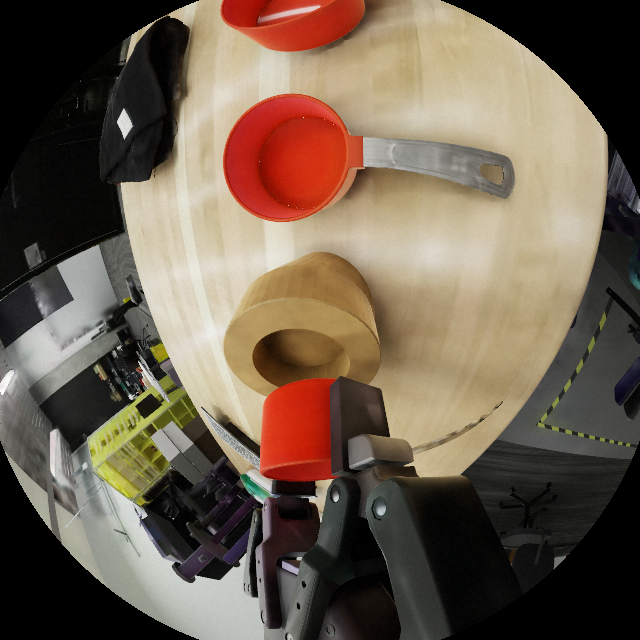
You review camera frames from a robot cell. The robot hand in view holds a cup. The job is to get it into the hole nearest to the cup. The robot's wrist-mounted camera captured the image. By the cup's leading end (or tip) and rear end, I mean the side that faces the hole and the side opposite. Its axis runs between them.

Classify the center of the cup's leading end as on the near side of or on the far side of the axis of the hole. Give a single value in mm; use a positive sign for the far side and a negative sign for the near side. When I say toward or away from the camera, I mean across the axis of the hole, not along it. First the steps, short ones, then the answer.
Leading end at (314, 402), hole at (300, 365)
Gap along the axis ≈ 20.2 mm
Pushed straight in, it lands at (316, 371)
Its miss has a component of 4.3 px to the far side
Scale that way ≈ 1.15 px/mm
Offset = 4.3 / 1.15 = 3.7 mm
Answer: 3.7
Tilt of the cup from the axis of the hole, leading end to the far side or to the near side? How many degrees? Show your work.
Leading end at (314, 402)
30 mm back along its center line: (321, 461)
If it were straight, that would be at (312, 460)
The difference has a component of 1.1 px to the far side
At about 0.63 px/mm, that's 1.1 / 0.63 = 1.7 mm
Its rear end leans asin(1.7 / 30) = 3° that way, so its leading end points to the near side
Answer: near side, 3 deg
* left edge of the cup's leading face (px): (264, 404)
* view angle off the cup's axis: 64 deg
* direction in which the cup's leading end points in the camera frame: [-0.11, -0.68, 0.72]
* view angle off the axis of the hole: 51 deg
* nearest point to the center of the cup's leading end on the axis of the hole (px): (297, 397)
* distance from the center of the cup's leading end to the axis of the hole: 9.6 mm
